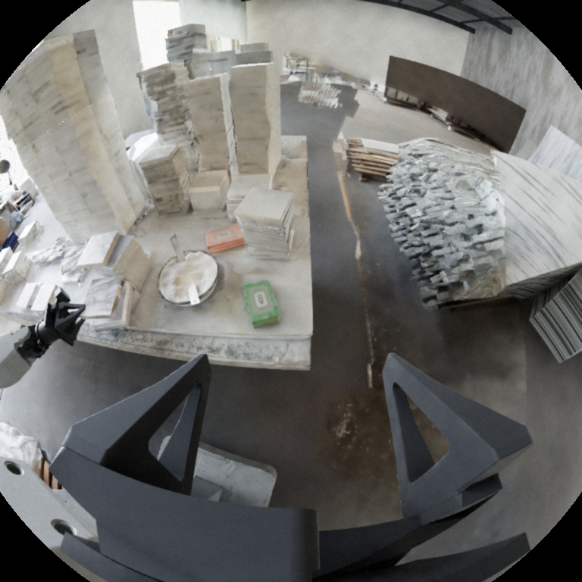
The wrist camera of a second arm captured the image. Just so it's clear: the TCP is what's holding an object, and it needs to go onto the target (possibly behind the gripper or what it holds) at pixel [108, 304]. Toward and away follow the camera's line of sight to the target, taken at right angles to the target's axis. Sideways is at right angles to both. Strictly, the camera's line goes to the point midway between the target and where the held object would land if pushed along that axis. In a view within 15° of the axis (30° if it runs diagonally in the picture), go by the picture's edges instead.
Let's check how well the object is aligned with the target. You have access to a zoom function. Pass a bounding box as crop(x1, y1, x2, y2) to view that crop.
crop(70, 260, 170, 360)
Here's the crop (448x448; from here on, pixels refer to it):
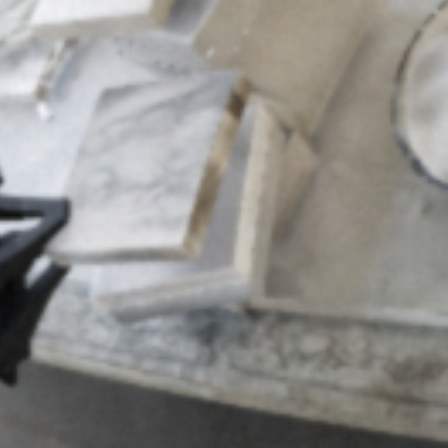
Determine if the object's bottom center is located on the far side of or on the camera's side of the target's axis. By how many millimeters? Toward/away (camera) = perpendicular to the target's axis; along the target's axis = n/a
Hard to tell from this view: somewhere between 11.0 mm to the camera's side and 2.0 mm to the far side. A closer look or another angle would help.
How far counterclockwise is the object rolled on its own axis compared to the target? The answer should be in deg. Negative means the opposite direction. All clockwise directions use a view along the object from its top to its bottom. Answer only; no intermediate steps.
-10
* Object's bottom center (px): (152, 175)
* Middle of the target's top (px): (171, 199)
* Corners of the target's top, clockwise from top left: (118, 142), (259, 102), (236, 265), (88, 299)
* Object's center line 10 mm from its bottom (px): (141, 164)
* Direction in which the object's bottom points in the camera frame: [0.01, 0.56, 0.83]
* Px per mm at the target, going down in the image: 1.9
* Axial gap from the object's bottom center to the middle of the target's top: 26.8 mm
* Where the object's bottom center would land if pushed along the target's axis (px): (180, 203)
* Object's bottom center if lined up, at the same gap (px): (143, 171)
